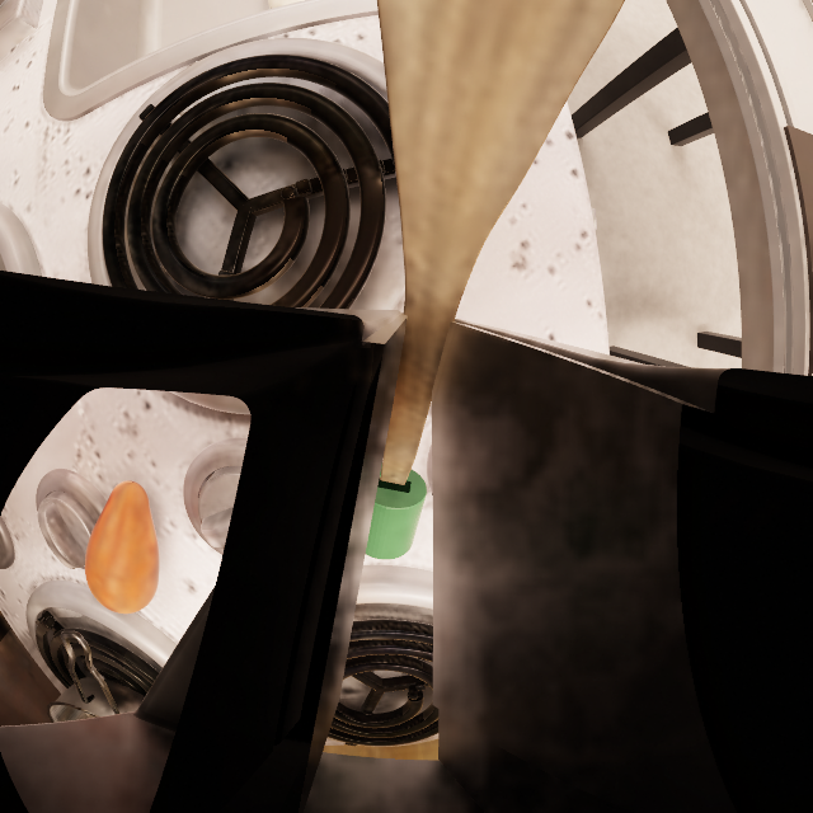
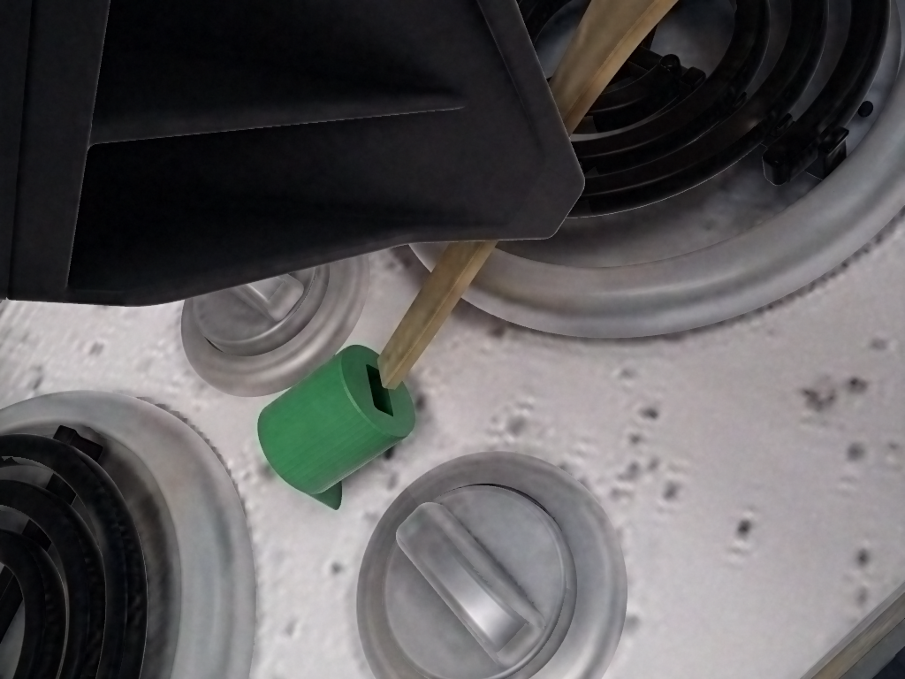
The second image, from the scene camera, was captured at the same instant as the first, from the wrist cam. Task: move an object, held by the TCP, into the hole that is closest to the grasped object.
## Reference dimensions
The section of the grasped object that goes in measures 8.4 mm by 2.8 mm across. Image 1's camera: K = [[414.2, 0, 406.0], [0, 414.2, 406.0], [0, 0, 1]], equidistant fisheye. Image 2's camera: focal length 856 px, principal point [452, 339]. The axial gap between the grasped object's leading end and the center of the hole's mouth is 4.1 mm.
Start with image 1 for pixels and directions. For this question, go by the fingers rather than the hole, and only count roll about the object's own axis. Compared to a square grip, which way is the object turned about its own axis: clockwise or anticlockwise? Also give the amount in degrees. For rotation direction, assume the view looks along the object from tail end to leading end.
6° clockwise
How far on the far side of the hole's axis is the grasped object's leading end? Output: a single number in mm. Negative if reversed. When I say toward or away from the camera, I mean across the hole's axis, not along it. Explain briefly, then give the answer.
Image 1: leading end at [393, 478], hole at [392, 483]
Image 2: leading end at [385, 373], hole at [379, 389]
Let g be the gap along the axis, d the offset away from image 1's camera, and s the offset to the right in image 1
s ≈ -0.2 mm
In image 1 it looks 1.5 mm out along the axis: 0.77 g + 0.64 d = 1.5
In image 2 it looks -1.9 mm across the axis (down is positive): 0.68 d + 0.74 s = -1.9
Solving: g = 4.1 mm, d = -2.6 mm
Answer: -2.6
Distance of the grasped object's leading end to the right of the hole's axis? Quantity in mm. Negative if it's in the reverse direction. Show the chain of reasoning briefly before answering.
Leading end at [393, 478], hole at [392, 483]
Gap along the axis ≈ 4.1 mm
Pushed straight in, it lands at [391, 489]
Its miss has a component of 0.6 px to the left
Scale that way ≈ 3.26 px/mm
Offset = 0.6 / 3.26 = 0.2 mm
Answer: -0.2
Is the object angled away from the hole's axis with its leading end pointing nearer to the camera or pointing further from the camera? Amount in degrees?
23° further
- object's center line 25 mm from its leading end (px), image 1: [402, 433]
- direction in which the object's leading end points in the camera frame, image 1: [-0.12, 0.60, 0.79]
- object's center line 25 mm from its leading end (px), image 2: [442, 287]
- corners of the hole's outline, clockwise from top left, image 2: [365, 362], [384, 372], [394, 417], [374, 407]
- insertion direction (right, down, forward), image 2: [-0.76, 0.53, 0.38]
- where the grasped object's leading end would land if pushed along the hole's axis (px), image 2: [370, 384]
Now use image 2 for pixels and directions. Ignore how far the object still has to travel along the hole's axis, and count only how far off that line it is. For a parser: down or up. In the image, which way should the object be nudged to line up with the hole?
down
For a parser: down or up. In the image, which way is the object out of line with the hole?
up
